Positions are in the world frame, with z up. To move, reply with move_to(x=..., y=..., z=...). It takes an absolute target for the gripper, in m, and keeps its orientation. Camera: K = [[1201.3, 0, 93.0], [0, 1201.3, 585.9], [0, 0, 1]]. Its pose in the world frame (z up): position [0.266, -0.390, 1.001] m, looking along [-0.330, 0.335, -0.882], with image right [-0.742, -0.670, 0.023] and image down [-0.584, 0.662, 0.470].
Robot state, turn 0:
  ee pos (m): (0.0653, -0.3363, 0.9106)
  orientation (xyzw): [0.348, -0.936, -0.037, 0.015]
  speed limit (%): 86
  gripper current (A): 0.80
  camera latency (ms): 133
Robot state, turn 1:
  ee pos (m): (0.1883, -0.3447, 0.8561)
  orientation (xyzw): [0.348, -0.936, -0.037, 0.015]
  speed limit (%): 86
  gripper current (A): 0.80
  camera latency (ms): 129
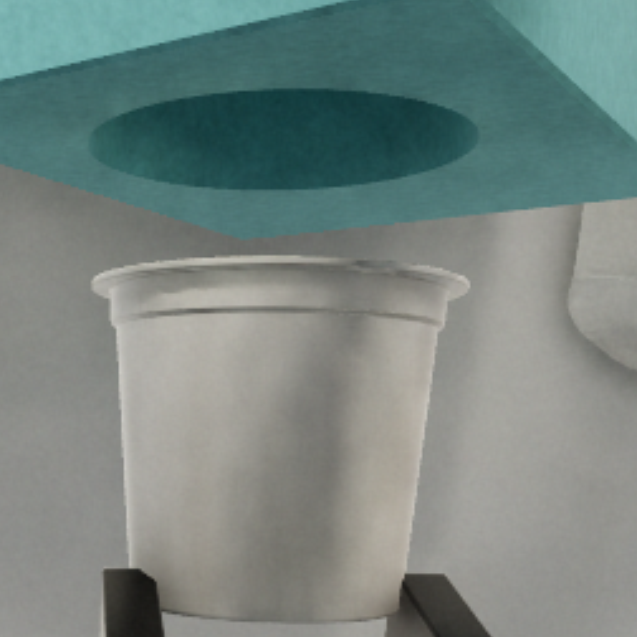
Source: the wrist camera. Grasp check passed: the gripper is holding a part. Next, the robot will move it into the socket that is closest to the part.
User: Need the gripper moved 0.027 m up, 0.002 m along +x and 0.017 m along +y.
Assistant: move_to(x=0.1903, y=-0.3277, z=0.8831)
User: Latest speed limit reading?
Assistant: 86%
